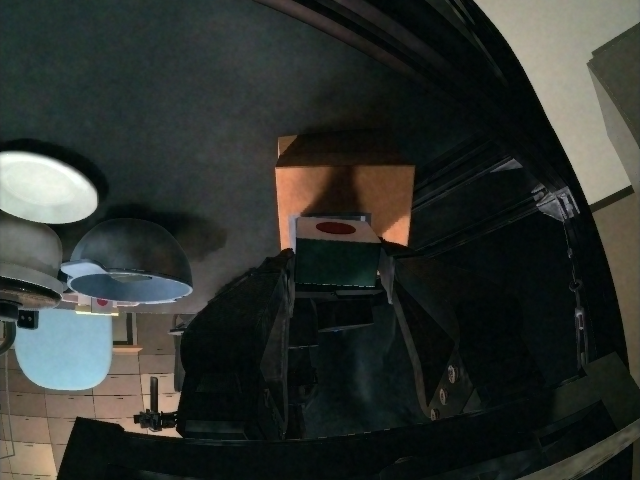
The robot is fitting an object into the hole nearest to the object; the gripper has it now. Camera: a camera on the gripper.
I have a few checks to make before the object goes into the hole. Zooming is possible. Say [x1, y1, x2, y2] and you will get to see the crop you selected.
[270, 170, 410, 310]
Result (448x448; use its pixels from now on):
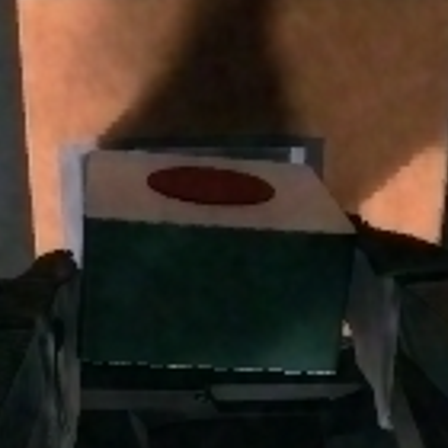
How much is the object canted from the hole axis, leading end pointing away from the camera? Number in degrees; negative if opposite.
9.1
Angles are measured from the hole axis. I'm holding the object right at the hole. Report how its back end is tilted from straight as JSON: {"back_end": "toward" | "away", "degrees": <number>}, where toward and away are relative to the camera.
{"back_end": "toward", "degrees": 9.1}
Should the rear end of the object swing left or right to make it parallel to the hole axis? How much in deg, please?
Left, 1.4°
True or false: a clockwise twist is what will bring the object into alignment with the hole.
False
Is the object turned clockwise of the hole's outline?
Yes.
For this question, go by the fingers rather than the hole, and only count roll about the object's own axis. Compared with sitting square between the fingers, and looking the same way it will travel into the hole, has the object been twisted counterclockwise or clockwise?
clockwise
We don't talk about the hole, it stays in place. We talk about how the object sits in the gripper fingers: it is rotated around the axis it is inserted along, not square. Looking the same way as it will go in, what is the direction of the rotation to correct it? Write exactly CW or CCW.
CCW
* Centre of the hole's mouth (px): [192, 209]
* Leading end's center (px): [194, 216]
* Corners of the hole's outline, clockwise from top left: [78, 151], [305, 144], [299, 263], [85, 271]
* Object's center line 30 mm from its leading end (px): [210, 283]
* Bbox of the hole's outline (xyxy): [78, 144, 305, 271]
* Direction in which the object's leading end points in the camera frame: [-0.04, -0.31, 0.95]
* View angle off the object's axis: 18.2°
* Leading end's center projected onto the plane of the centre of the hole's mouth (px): [193, 209]
